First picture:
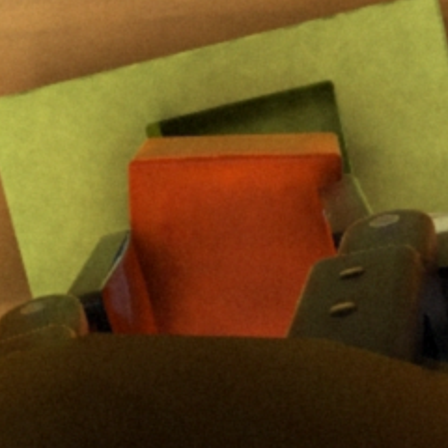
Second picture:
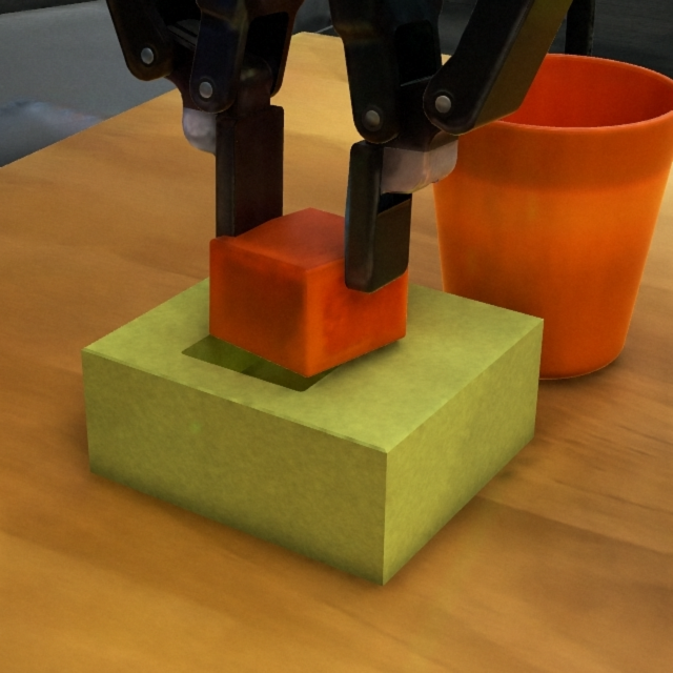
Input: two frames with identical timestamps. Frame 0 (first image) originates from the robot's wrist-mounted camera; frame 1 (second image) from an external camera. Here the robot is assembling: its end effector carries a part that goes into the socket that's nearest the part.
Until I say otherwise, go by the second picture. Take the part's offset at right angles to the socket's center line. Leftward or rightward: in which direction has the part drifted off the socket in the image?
Rightward

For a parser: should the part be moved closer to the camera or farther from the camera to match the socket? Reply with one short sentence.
It should be moved closer to the camera.

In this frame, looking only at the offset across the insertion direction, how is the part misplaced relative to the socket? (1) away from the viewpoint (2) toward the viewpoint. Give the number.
1

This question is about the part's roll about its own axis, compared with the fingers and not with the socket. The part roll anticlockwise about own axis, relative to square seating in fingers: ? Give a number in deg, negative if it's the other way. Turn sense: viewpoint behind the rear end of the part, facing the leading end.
-13

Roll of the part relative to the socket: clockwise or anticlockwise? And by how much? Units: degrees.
clockwise, 12°

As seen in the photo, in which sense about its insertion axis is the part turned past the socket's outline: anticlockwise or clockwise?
clockwise

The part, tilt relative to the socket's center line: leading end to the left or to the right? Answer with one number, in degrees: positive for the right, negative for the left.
0

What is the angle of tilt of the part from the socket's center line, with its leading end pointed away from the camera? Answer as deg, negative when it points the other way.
-3
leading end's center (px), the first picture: [242, 226]
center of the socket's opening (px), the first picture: [259, 194]
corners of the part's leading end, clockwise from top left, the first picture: [144, 136], [337, 131], [339, 314], [151, 317]
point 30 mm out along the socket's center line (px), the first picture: [250, 223]
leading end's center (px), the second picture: [307, 336]
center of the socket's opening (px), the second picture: [281, 344]
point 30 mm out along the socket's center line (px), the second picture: [281, 238]
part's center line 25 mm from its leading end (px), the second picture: [307, 246]
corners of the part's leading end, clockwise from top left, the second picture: [207, 335], [307, 297], [407, 337], [307, 380]
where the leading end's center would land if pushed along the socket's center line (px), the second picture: [307, 341]
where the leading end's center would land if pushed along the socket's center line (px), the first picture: [243, 224]
